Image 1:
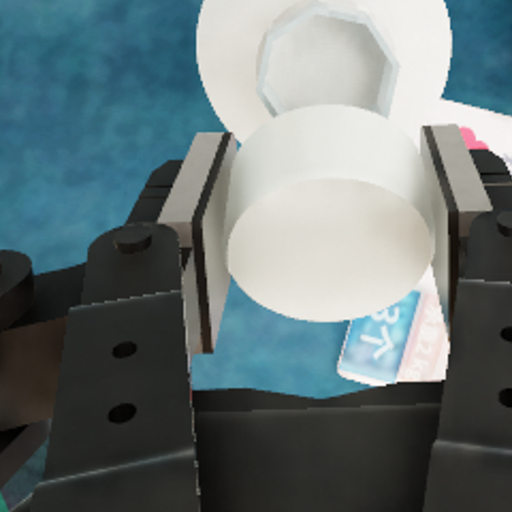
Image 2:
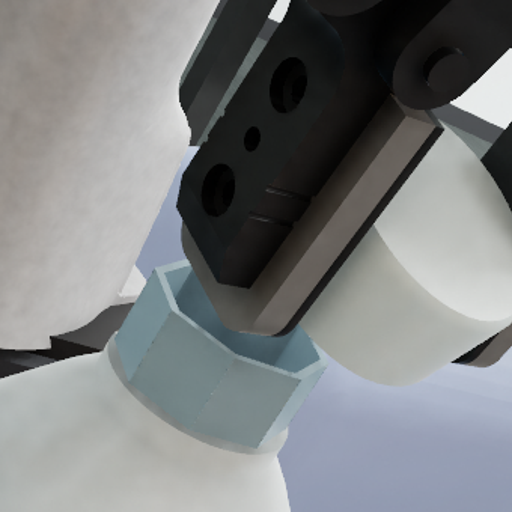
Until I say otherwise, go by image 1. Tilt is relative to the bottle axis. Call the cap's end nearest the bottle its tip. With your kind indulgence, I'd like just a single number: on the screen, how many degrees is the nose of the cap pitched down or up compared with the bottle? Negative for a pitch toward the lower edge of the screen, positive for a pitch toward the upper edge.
+25.1°
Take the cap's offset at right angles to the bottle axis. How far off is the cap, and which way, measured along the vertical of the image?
15.6 mm toward the bottom
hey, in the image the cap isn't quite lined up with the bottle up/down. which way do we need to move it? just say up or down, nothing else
up
